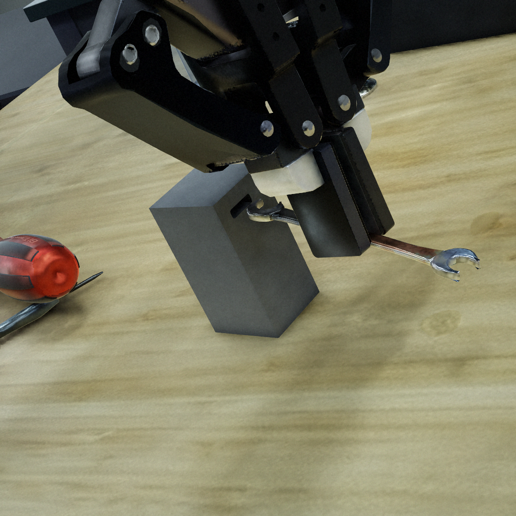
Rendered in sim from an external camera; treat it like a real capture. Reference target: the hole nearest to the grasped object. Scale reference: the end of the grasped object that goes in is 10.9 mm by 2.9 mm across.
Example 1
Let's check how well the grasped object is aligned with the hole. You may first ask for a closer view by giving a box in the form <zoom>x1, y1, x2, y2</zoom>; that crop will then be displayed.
<zoom>200, 150, 310, 260</zoom>
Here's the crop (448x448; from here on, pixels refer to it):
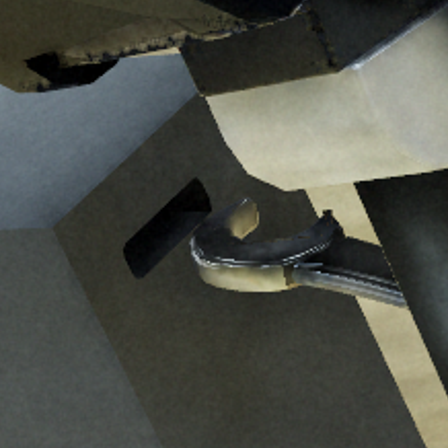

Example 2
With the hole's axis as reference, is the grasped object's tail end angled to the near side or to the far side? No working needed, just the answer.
far side

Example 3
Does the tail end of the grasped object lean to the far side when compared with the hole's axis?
yes

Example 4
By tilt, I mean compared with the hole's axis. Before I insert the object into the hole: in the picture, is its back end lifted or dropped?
Dropped

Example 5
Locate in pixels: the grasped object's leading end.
(208, 228)

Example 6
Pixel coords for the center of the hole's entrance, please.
(167, 228)

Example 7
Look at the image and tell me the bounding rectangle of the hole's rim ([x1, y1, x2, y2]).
[122, 177, 211, 278]

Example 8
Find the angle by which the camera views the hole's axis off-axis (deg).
45

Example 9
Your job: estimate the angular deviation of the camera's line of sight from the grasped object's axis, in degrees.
51

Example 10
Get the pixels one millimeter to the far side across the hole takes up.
8.2

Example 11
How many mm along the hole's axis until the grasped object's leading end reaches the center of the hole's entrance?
5 mm

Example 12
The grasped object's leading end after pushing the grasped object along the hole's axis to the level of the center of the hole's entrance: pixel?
(167, 230)
